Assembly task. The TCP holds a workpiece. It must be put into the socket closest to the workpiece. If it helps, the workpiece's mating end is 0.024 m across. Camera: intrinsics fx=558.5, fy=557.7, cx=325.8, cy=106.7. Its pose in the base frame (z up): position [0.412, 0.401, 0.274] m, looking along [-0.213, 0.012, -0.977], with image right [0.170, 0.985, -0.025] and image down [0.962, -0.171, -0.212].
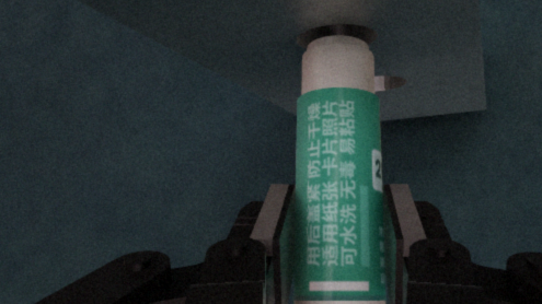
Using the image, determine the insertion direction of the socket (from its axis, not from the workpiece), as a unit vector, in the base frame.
[-0.99, 0.11, 0.00]

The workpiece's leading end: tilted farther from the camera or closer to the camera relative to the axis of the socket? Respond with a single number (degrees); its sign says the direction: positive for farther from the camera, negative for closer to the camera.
6

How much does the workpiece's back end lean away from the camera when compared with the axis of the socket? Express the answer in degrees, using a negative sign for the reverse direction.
-6

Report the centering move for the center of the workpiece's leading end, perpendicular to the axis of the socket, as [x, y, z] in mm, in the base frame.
[0.0, -0.1, -2.4]
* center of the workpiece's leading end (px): (337, 48)
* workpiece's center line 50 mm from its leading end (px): (339, 216)
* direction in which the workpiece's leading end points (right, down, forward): [0.00, -0.95, 0.32]
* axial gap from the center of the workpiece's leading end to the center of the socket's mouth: 3.9 mm
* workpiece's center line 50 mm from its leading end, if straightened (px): (348, 217)
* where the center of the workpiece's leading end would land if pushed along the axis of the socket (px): (337, 36)
